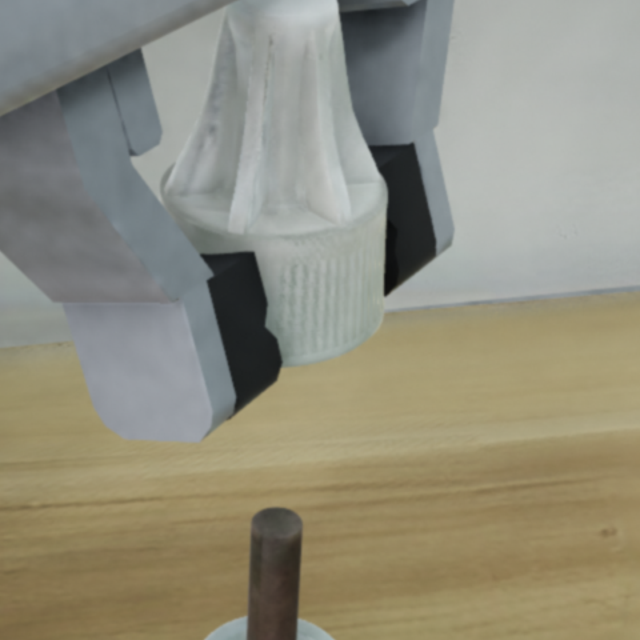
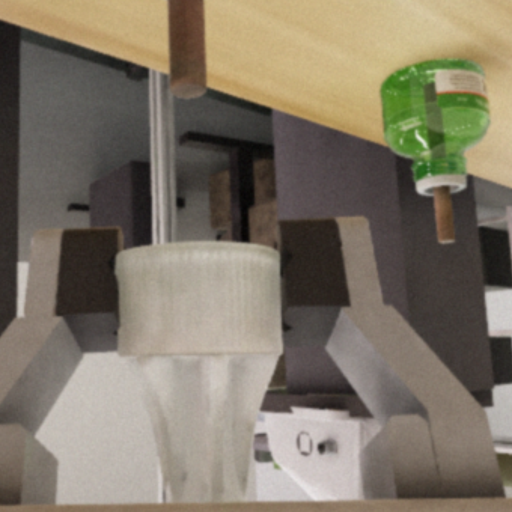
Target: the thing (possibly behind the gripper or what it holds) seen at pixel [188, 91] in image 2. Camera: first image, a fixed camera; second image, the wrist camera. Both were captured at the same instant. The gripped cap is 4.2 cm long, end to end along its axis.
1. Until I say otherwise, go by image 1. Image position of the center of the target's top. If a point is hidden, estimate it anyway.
(277, 521)

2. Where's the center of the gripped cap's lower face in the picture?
(268, 309)

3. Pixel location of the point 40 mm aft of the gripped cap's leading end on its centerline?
(280, 8)

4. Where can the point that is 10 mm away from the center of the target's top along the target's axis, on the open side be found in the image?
(280, 459)

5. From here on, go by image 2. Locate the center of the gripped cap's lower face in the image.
(196, 255)

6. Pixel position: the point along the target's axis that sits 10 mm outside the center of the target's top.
(190, 143)

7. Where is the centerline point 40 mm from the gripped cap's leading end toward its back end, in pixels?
(205, 497)

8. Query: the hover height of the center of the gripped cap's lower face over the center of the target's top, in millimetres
31 mm

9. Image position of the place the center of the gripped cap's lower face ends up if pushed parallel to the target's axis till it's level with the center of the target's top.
(190, 85)

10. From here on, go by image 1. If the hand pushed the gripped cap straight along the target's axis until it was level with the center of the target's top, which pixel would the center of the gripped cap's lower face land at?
(260, 511)

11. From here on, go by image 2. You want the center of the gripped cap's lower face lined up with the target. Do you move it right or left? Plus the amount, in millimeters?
0 mm

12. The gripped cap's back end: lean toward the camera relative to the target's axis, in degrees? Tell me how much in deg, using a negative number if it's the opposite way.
0

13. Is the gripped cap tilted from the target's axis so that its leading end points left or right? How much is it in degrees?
0°

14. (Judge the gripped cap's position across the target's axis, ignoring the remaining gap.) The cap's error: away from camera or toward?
Toward the camera.

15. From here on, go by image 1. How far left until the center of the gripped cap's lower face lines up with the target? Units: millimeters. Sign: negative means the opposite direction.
-2
